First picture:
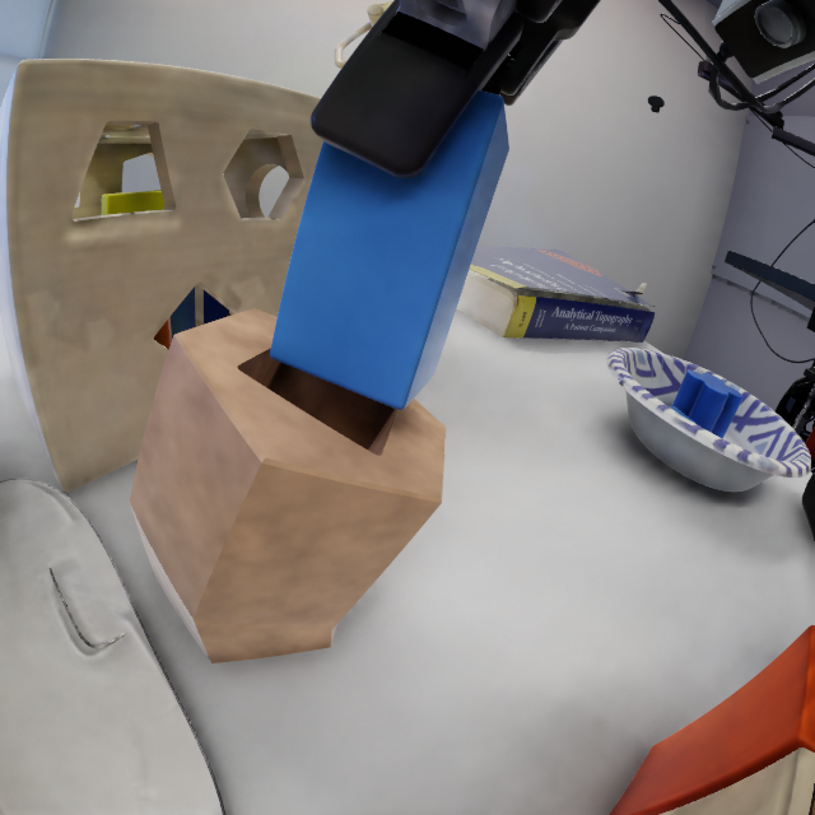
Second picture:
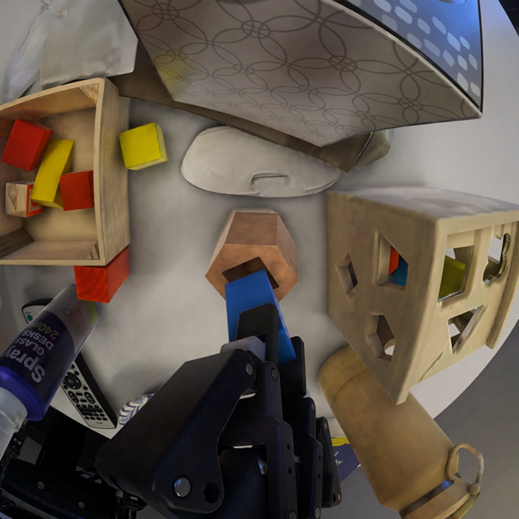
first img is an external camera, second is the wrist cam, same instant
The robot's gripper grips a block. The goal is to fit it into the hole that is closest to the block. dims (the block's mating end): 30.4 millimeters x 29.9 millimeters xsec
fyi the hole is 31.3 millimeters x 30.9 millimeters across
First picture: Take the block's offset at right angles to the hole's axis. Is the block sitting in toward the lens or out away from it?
out

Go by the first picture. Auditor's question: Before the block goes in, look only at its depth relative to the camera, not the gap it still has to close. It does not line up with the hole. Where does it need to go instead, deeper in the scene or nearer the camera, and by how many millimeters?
Nearer the camera, 6.8 mm

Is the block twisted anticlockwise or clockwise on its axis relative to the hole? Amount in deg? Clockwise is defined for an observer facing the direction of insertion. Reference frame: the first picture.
Clockwise, 10°

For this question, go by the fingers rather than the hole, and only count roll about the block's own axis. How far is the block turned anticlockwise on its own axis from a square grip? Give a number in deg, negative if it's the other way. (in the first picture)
-10

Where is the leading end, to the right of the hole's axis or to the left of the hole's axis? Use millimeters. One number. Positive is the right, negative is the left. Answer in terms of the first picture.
3.6

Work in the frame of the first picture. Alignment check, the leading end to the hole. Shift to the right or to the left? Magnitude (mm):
Left, 3.6 mm

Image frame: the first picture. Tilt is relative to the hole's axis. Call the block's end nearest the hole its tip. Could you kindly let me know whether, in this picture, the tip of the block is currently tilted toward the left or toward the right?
The tip is tilted toward the right.

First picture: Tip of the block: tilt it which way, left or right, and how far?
14° to the left
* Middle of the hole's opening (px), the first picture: [329, 386]
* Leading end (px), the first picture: [358, 368]
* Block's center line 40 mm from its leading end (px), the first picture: [412, 192]
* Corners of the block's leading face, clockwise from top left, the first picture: [266, 358], [329, 337], [435, 377], [401, 413]
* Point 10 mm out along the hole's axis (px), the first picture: [352, 347]
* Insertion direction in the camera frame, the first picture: [-0.52, 0.78, 0.35]
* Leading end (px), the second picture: [251, 291]
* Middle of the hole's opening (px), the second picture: [250, 279]
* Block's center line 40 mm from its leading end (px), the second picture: [259, 331]
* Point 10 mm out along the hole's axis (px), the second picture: [249, 289]
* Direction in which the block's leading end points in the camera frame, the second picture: [-0.14, -0.49, 0.86]
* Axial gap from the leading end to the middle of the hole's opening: 4.4 mm
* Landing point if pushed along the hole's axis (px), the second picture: [252, 287]
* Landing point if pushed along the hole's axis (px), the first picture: [349, 384]

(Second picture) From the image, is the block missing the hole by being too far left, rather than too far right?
No
